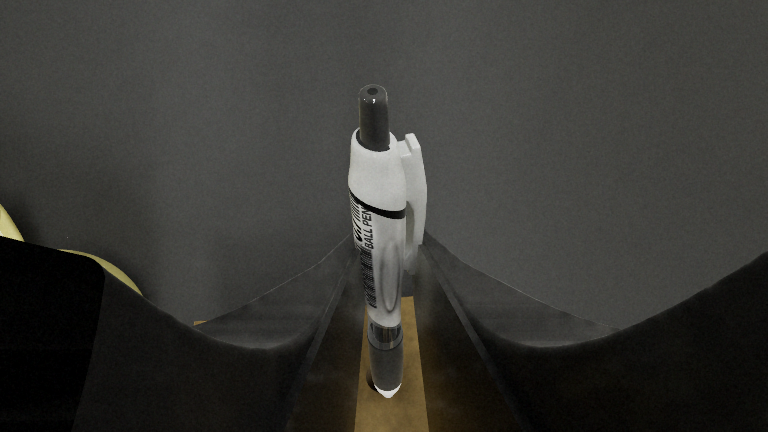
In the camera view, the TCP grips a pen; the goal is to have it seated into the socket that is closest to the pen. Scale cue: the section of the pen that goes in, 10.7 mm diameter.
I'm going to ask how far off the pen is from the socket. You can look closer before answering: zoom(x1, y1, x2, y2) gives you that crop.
zoom(300, 312, 420, 432)
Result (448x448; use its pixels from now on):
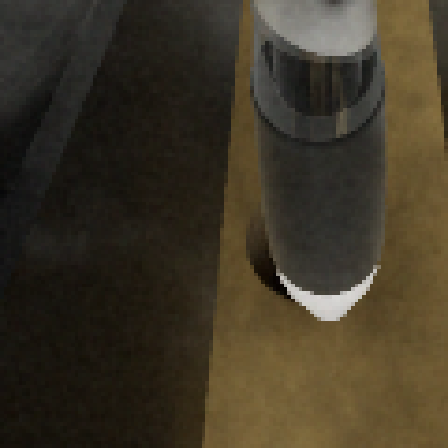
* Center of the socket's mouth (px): (309, 238)
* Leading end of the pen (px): (329, 301)
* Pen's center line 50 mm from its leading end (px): (319, 99)
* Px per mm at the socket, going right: 9.8
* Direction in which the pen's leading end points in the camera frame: [0.02, 0.61, 0.79]
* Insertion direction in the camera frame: [0.05, 0.61, 0.79]
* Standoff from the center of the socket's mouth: 0.1 mm
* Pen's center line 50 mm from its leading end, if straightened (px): (304, 96)
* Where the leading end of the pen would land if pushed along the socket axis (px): (329, 302)
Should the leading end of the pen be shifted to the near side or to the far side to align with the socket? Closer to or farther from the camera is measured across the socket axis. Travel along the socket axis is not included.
Far side
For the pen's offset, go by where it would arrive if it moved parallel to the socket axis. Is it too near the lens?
Yes
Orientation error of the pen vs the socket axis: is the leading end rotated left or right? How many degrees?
Left, 1°
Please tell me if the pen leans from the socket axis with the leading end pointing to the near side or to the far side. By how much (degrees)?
0°
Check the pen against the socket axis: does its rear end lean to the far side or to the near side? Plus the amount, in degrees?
0°
